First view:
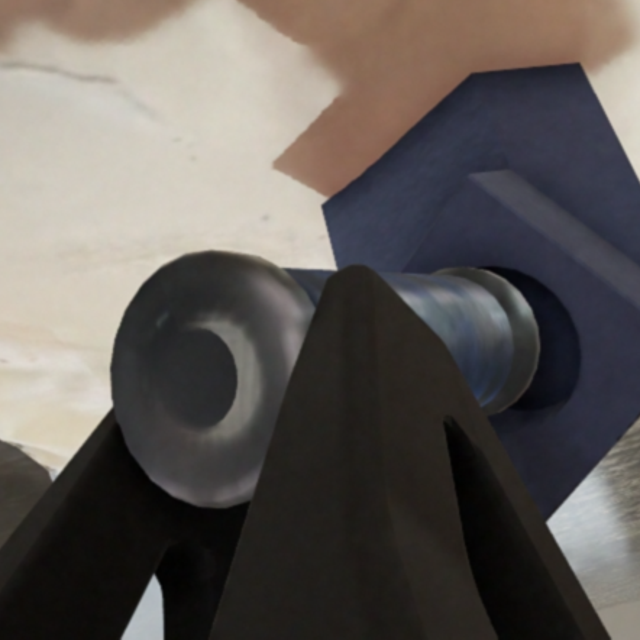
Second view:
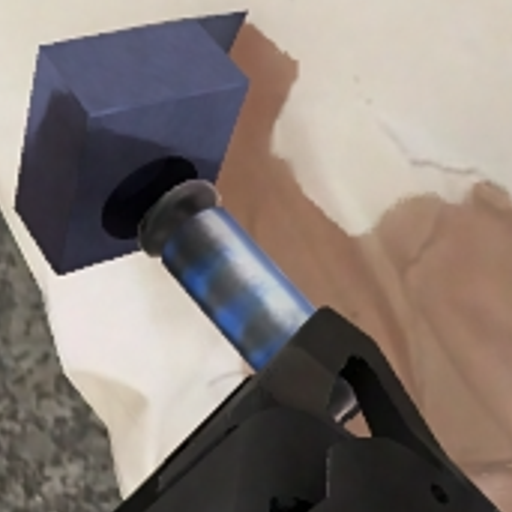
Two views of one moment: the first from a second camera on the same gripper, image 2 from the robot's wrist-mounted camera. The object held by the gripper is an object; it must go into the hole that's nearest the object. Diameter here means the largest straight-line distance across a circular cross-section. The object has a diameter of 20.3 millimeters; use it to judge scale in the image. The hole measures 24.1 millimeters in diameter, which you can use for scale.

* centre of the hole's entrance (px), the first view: [494, 350]
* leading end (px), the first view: [469, 341]
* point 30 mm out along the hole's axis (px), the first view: [417, 409]
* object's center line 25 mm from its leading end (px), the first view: [387, 352]
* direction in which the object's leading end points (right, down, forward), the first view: [0.49, 0.07, 0.87]
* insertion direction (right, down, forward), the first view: [0.44, -0.09, 0.89]
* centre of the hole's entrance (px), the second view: [150, 198]
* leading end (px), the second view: [172, 211]
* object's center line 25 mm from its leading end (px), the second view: [244, 294]
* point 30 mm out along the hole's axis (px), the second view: [223, 297]
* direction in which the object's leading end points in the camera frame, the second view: [-0.66, -0.72, 0.23]
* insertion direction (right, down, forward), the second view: [-0.58, -0.71, 0.38]
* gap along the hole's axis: 5 mm
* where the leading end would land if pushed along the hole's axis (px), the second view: [161, 197]
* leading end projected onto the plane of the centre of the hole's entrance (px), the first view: [480, 334]
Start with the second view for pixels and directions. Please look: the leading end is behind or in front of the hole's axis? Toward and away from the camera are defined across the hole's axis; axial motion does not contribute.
behind
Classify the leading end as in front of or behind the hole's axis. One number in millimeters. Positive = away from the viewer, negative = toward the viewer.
2
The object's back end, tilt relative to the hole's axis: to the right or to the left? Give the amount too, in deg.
right, 4°
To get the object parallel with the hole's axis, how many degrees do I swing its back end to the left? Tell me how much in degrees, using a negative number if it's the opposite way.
4
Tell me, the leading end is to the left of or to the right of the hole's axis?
right
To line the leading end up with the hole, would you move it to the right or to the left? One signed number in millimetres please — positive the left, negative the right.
2
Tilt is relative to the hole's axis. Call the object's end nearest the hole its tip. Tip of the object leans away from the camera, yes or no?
No
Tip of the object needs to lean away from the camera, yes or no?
Yes
